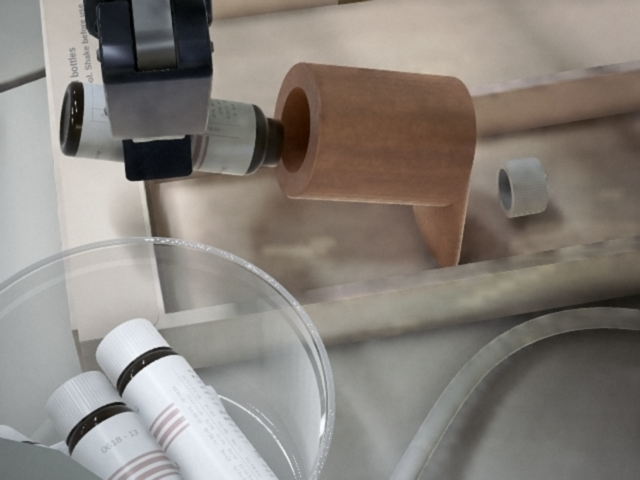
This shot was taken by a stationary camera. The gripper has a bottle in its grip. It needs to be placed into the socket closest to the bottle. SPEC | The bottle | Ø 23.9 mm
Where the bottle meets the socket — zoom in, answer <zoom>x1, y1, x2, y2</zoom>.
<zoom>0, 0, 380, 380</zoom>
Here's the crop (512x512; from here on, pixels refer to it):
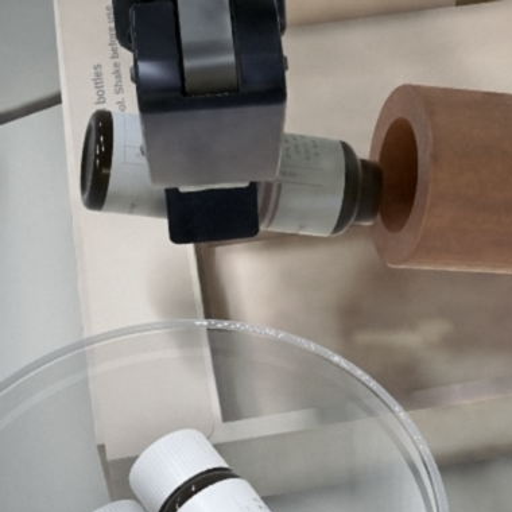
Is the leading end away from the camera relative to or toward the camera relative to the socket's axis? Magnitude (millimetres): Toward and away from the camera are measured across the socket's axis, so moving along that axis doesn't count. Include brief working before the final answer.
Leading end at [372, 192], socket at [396, 175]
Gap along the axis ≈ 7.8 mm
Pushed straight in, it lands at [401, 194]
Its miss has a component of 6.4 px toward the camera
Scale that way ≈ 1.4 px/mm
Offset = 6.4 / 1.4 = 4.6 mm
Final answer: toward, 4.6 mm
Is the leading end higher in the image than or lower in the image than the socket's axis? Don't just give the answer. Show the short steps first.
Leading end at [372, 192], socket at [396, 175]
Gap along the axis ≈ 7.8 mm
Pushed straight in, it lands at [401, 194]
Its miss has a component of 18.8 px down in the image
Scale that way ≈ 4.03 px/mm
Offset = 18.8 / 4.03 = 4.7 mm
Final answer: lower
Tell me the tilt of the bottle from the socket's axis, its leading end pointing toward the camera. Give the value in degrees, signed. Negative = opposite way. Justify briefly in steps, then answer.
If it were straight, the bottle would be seen about 70° from end-on
It's seen about 73° from end-on
Its back end leans 73 - 70 = 3° away from the camera, so its leading end points toward the camera
Final answer: 3
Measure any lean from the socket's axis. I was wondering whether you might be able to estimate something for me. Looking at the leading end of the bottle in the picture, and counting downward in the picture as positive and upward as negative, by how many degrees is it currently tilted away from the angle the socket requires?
+3°
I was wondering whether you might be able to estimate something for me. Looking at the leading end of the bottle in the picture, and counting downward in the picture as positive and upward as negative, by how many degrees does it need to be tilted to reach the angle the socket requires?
-3°
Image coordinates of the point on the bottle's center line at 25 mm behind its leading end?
[274, 181]
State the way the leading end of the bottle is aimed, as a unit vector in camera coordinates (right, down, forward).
[0.94, 0.09, 0.34]
